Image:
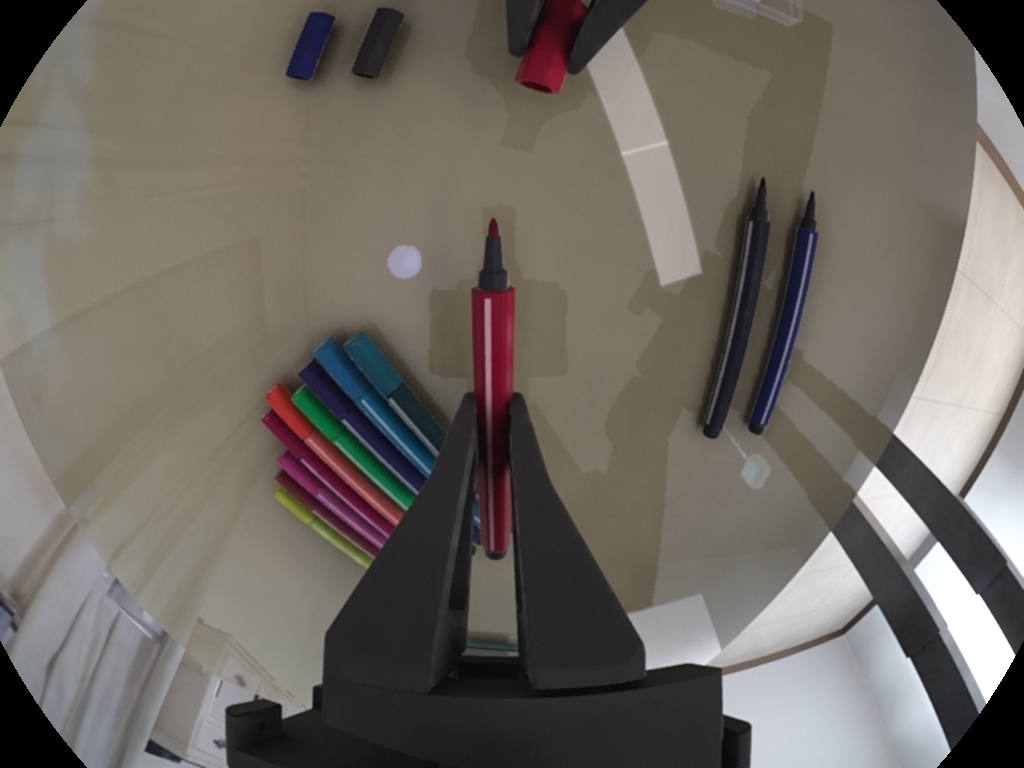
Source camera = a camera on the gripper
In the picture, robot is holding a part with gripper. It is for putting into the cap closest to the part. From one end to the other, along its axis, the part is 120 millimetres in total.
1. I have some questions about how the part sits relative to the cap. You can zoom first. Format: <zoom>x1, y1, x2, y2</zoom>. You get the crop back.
<zoom>340, 30, 680, 370</zoom>
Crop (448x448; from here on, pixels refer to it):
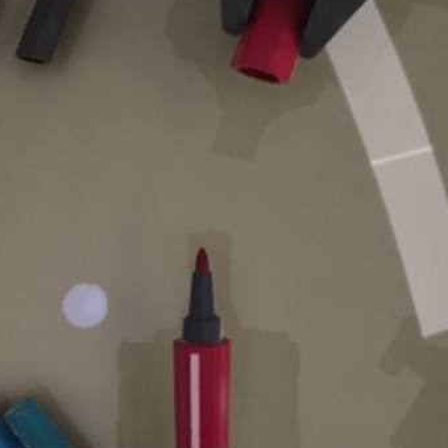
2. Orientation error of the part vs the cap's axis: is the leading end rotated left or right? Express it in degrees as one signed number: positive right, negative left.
-16.5
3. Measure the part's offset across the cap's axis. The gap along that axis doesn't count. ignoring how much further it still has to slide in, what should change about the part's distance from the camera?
make it farther
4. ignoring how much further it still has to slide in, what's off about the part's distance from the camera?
it's too close
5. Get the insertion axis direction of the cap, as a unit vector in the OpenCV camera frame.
[0.30, -0.83, -0.48]
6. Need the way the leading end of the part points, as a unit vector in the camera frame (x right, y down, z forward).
[0.02, -0.88, -0.48]
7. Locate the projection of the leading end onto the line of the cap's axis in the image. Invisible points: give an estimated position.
(202, 243)
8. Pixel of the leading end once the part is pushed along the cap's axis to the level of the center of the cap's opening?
(262, 66)
